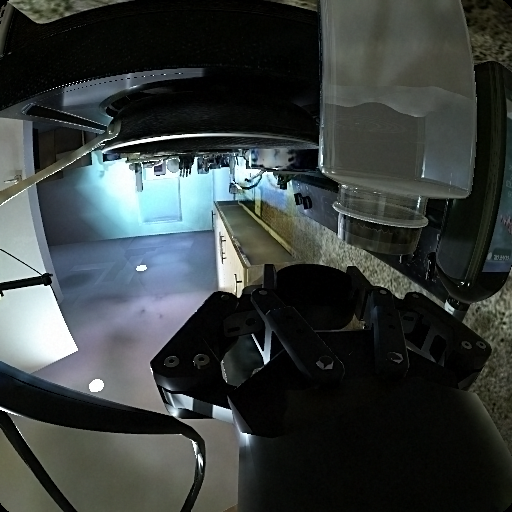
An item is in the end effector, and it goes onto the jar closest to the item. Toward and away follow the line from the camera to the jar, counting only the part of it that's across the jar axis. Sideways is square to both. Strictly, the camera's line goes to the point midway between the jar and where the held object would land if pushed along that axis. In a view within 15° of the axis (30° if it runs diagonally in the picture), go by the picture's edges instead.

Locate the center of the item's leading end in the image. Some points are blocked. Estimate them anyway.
(316, 281)
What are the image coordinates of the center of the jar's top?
(376, 238)
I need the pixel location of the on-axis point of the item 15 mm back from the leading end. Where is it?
(313, 302)
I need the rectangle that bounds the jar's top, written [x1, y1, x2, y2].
[335, 226, 415, 255]
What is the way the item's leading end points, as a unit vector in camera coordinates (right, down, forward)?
[0.02, -0.92, -0.38]
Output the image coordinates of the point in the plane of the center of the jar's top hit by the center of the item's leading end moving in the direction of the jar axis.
(322, 233)
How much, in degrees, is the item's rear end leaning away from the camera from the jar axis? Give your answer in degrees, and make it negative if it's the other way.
-1
